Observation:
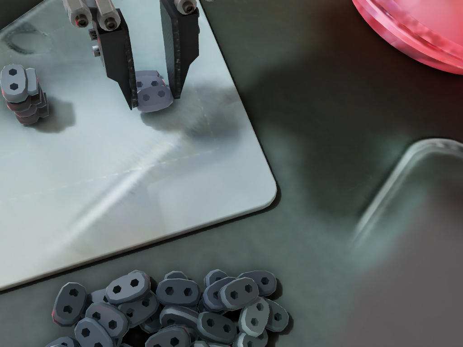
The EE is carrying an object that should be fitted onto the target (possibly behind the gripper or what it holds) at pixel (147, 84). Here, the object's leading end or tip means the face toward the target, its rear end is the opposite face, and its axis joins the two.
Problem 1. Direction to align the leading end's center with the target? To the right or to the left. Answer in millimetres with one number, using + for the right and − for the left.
-4.1
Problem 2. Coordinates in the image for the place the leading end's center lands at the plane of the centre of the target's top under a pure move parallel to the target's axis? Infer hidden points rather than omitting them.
[153, 104]
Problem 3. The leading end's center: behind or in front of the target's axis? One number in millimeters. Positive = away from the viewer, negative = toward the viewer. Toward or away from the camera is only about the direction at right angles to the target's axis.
-13.7
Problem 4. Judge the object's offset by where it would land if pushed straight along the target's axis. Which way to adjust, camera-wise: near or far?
Far.
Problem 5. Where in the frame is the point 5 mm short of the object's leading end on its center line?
[153, 97]
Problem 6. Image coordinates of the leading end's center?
[153, 101]
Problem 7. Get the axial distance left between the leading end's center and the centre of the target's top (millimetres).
2.8
